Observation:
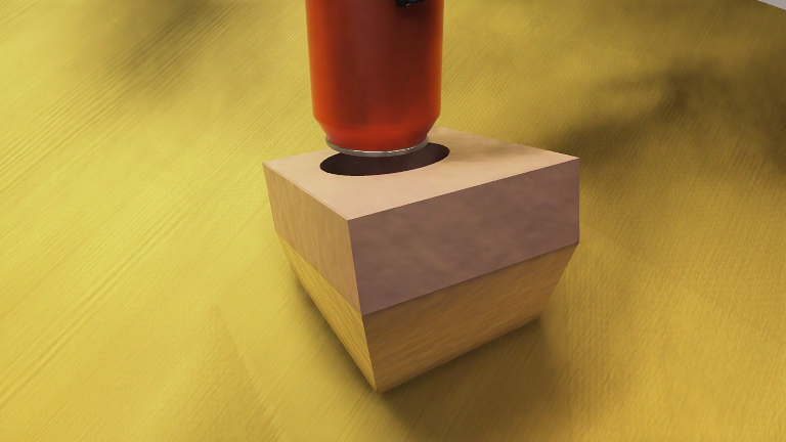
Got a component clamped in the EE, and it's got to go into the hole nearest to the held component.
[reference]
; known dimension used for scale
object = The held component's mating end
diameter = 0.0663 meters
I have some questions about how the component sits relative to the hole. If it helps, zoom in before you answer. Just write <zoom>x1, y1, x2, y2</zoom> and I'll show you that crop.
<zoom>270, 0, 550, 280</zoom>
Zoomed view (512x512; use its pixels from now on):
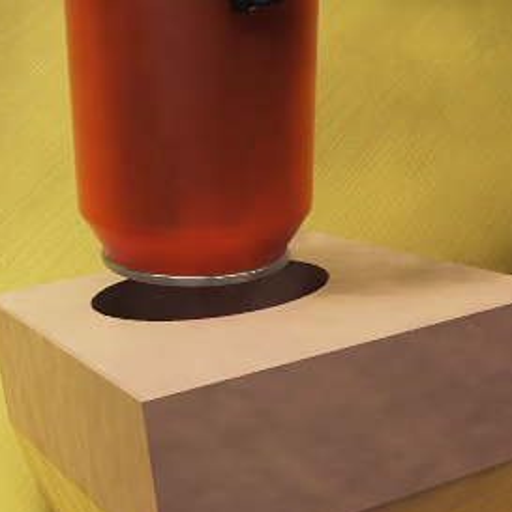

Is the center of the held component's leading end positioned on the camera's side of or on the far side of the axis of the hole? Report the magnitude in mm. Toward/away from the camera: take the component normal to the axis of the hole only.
Hard to tell from this view: probably between 7.0 mm to the camera's side and 3.0 mm to the far side. A closer look or another angle would help.

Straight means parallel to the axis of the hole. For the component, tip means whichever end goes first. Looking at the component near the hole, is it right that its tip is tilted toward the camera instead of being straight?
No

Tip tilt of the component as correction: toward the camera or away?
As correction, the tip should be tilted 5.6° toward the camera.

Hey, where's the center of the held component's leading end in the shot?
(196, 256)

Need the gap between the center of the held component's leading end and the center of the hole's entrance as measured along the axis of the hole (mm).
9.8

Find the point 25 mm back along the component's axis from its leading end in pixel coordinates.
(194, 170)

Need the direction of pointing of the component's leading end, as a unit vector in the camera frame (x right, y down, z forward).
[0.01, 0.90, 0.43]

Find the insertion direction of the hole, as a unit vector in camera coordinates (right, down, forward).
[0.11, 0.93, 0.34]

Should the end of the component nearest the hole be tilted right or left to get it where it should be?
right

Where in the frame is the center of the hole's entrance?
(209, 287)

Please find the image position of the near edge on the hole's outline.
(214, 317)

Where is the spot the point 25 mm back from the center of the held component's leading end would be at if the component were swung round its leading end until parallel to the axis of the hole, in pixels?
(185, 169)

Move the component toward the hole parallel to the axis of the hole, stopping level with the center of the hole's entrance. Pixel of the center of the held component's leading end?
(200, 289)
